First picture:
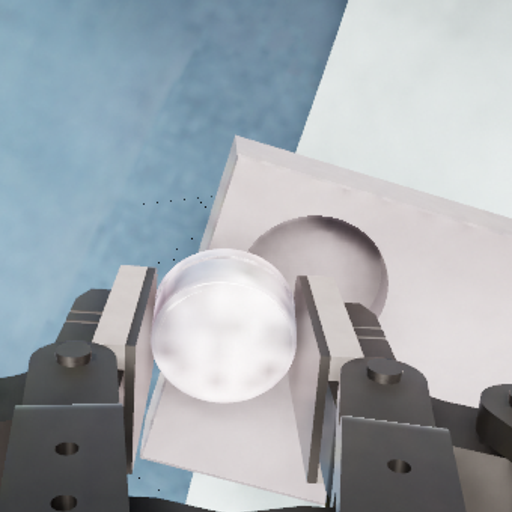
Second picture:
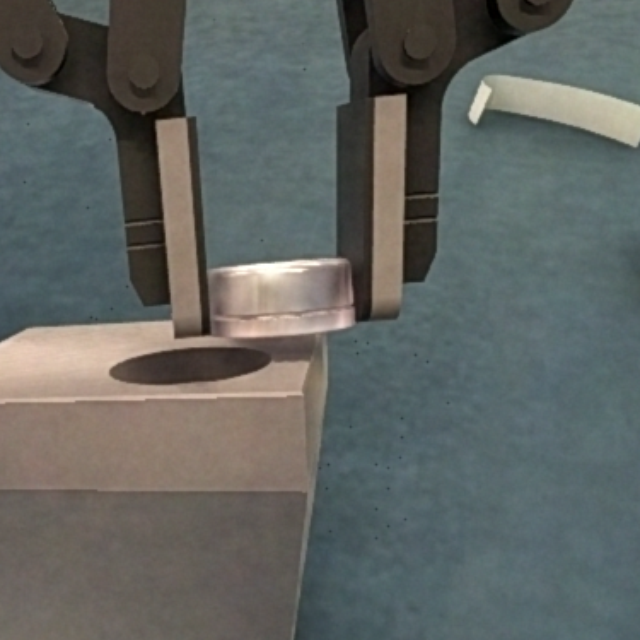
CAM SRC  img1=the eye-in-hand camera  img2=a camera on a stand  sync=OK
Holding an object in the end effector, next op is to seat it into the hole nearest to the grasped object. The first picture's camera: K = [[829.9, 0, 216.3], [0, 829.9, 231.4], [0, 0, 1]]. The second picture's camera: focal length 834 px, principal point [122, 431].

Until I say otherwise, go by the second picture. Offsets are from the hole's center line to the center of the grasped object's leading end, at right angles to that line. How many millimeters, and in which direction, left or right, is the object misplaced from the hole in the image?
17.0 mm, right

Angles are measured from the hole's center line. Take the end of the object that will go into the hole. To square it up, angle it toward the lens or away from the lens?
Away from the lens

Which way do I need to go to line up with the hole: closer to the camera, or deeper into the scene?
Closer to the camera.

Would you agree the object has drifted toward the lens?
No
